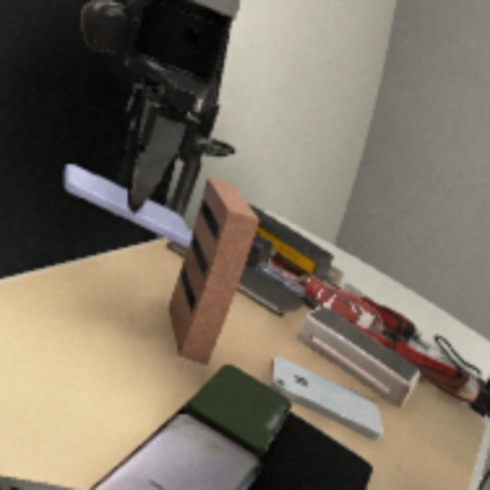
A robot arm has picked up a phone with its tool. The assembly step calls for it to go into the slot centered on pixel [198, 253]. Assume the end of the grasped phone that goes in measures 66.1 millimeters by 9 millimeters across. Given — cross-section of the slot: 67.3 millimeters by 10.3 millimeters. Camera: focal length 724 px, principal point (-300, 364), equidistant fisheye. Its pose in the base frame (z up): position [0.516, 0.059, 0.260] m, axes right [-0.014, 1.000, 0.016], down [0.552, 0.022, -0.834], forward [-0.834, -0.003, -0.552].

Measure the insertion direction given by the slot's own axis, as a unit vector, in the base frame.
[0.44, 0.90, 0.00]
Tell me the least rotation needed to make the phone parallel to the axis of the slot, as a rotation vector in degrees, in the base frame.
[9, -4, 0]
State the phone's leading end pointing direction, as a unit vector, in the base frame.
[0.43, 0.89, -0.17]
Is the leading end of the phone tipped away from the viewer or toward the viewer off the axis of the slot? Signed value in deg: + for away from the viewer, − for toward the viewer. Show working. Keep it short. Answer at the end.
If it were straight, the phone would be seen about 77° from end-on
It's seen about 74° from end-on
Its back end leans 77 - 74 = 3° toward the viewer, so its leading end points away from the viewer
So: +3
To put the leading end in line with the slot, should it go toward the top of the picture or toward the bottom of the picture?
Down
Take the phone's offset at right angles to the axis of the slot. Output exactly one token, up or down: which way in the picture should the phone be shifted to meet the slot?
down
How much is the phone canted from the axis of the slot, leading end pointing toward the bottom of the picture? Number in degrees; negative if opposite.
+9
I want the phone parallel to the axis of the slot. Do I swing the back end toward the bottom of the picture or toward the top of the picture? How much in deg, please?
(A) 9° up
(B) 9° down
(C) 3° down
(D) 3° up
B
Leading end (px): (186, 232)
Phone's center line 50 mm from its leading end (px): (134, 207)
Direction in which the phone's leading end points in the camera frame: [0.88, 0.40, -0.27]
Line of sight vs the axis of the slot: 76°
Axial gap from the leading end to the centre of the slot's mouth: 14.9 mm
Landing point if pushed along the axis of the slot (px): (202, 237)
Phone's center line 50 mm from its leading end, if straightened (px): (131, 216)
